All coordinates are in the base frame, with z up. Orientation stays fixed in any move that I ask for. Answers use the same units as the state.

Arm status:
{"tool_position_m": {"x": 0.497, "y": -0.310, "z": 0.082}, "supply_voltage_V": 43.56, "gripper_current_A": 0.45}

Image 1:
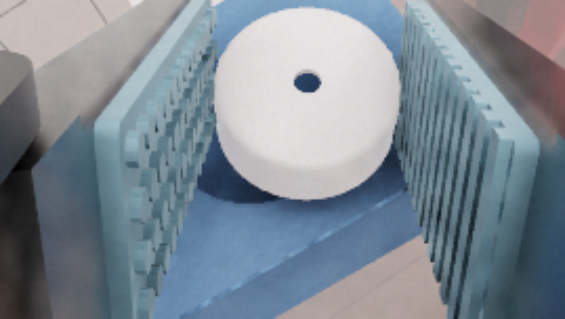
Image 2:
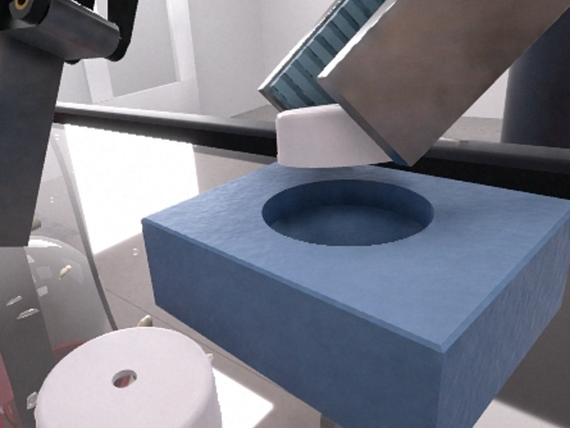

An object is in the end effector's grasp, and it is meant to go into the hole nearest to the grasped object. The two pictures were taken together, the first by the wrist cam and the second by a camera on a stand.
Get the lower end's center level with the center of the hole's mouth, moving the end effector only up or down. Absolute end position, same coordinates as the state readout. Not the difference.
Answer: {"x": 0.497, "y": -0.310, "z": 0.074}
